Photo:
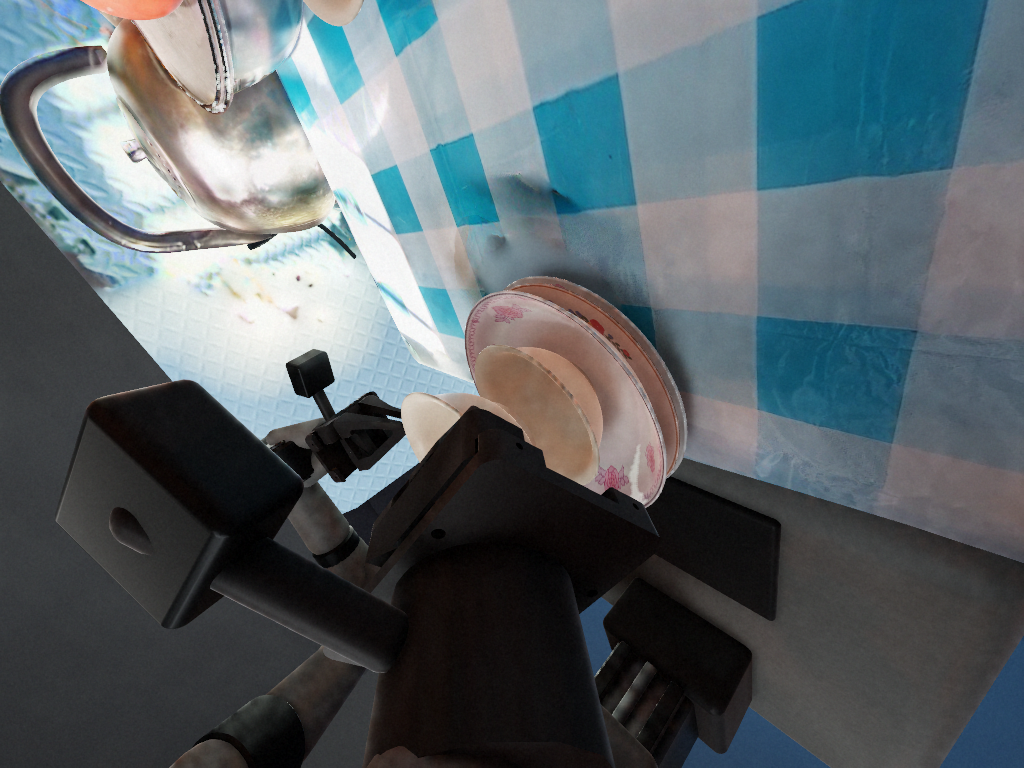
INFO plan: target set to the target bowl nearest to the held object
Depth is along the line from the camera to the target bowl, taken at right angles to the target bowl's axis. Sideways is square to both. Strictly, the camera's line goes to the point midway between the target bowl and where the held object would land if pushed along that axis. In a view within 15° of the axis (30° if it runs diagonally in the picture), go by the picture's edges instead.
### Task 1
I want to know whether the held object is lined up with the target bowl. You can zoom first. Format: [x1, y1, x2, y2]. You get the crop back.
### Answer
[410, 250, 660, 500]
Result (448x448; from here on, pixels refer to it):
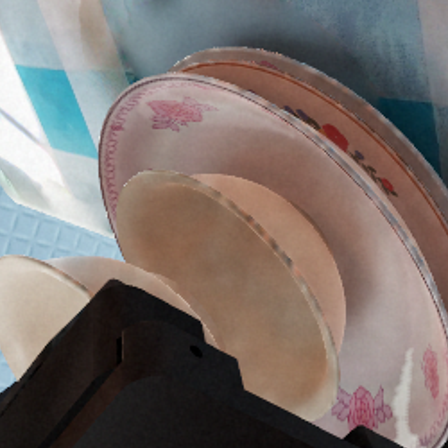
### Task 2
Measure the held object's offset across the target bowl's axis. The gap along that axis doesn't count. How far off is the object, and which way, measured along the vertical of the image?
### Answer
2 mm toward the top
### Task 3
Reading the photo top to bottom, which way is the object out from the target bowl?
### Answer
Toward the top
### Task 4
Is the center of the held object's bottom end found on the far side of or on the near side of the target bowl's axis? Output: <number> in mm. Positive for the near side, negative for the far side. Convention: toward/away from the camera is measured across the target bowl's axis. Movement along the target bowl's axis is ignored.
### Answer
0
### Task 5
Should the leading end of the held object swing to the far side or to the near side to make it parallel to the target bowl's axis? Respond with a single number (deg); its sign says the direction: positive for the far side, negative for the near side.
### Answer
-5.2
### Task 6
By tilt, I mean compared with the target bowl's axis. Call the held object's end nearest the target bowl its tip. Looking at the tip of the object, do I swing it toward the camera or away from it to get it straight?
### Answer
Toward
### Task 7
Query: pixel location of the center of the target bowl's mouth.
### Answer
x=215, y=301
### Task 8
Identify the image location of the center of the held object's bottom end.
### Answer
x=176, y=327
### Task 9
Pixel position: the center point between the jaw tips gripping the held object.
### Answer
x=121, y=299
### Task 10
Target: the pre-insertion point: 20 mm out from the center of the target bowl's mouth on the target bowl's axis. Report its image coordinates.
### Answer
x=178, y=332
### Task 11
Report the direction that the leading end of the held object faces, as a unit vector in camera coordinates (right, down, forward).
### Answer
[0.67, -0.51, 0.54]
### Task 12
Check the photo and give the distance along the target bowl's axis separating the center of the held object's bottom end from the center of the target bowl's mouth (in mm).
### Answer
19
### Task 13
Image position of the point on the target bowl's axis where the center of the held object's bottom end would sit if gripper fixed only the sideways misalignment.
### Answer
x=179, y=330
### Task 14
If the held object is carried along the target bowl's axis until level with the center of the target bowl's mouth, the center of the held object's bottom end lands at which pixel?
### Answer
x=212, y=298
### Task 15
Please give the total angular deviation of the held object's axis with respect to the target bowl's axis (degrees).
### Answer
5.3
